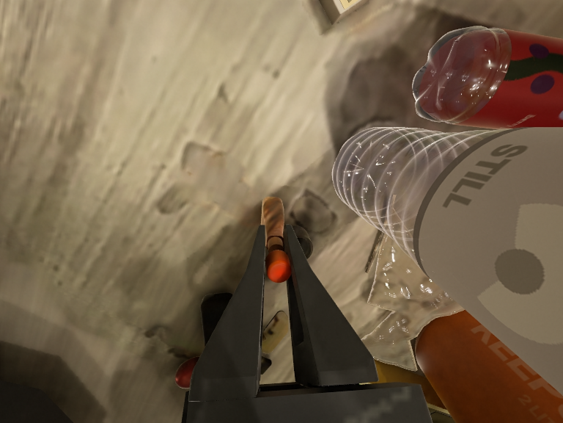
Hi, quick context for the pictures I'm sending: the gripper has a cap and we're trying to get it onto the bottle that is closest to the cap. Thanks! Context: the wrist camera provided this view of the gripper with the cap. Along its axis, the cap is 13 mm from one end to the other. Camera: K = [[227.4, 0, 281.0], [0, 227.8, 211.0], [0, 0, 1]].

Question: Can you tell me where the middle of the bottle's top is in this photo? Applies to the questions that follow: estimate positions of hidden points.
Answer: (276, 251)
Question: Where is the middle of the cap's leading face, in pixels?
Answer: (277, 260)
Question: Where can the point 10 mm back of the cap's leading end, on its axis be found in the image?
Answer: (278, 269)
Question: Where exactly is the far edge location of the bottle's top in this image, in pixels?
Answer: (277, 258)
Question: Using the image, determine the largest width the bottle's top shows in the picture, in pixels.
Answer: 16 px
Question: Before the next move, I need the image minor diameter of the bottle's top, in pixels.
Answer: 14 px
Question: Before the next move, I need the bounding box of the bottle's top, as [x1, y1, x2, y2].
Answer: [268, 244, 284, 258]
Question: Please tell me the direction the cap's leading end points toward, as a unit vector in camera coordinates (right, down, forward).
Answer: [-0.10, -0.24, 0.96]
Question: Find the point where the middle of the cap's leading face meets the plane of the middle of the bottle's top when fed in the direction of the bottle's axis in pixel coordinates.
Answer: (275, 248)
